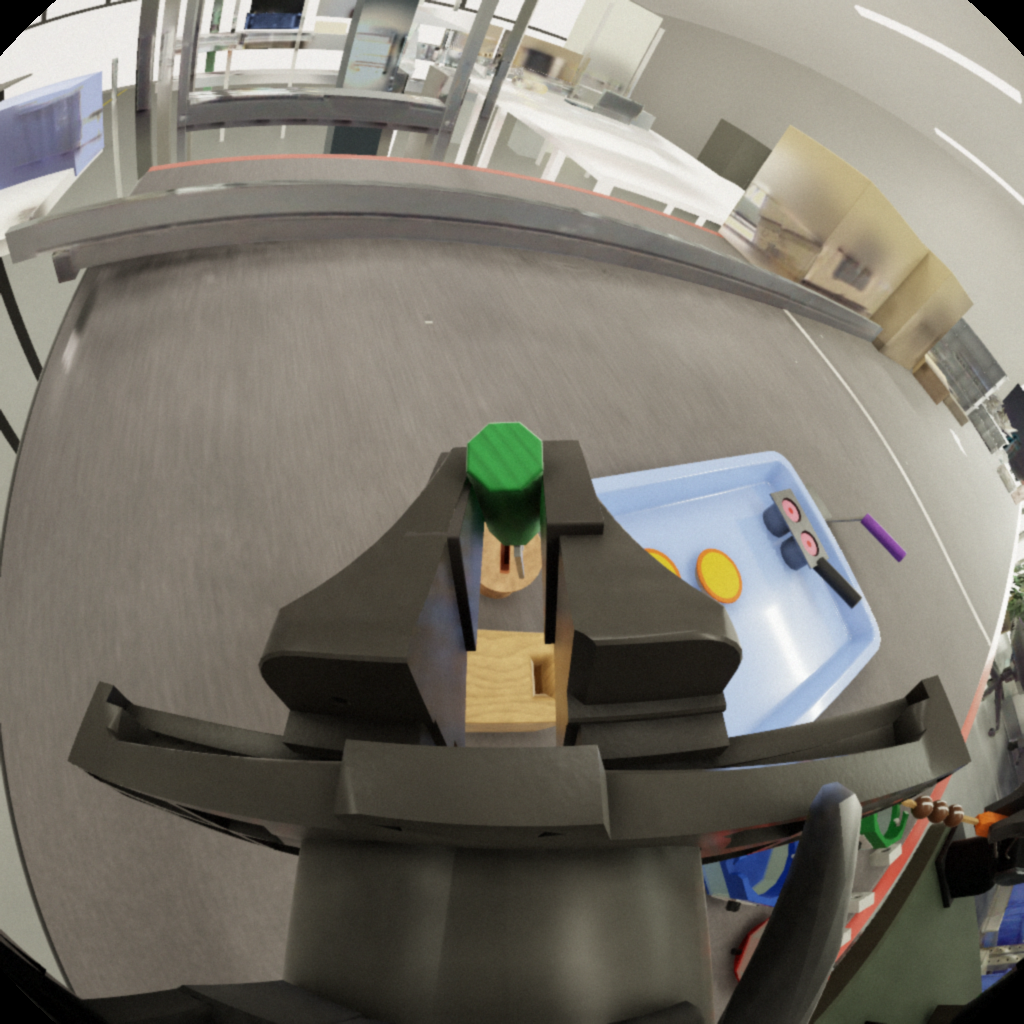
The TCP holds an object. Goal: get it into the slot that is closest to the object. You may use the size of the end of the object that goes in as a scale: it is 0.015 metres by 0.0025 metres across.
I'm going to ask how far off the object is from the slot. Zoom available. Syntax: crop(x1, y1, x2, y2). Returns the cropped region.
crop(470, 530, 570, 630)
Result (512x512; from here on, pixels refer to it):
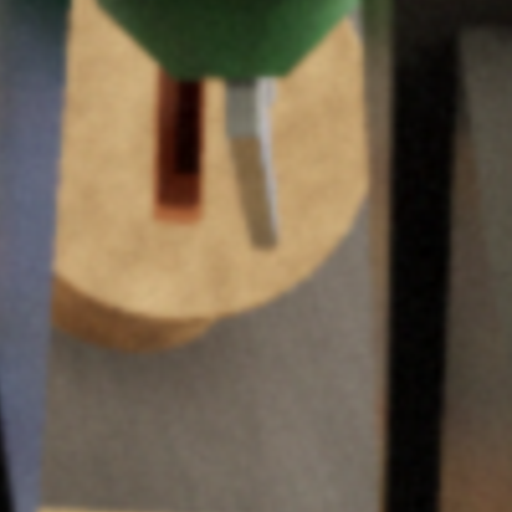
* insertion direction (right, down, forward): [0.03, 0.02, 1.00]
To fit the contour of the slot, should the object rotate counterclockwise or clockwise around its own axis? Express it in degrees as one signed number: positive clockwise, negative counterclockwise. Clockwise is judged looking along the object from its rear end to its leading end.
3
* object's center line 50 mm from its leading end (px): [242, 38]
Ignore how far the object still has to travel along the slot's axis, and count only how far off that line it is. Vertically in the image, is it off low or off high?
Low
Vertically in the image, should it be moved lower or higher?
Higher
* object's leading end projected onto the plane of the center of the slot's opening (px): [266, 142]
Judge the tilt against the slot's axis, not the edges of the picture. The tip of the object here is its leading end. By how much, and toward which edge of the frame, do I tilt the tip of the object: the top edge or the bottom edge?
15° toward the top edge
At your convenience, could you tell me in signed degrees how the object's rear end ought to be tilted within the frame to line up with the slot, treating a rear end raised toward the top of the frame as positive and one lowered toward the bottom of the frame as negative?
-15°
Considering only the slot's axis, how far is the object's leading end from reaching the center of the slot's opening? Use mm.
Hard to tell when looking along the axis: roughly 9 to 35 mm. A side view would settle it.
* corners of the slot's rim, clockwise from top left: [161, 42], [203, 44], [198, 208], [156, 207]
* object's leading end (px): [263, 167]
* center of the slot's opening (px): [179, 126]
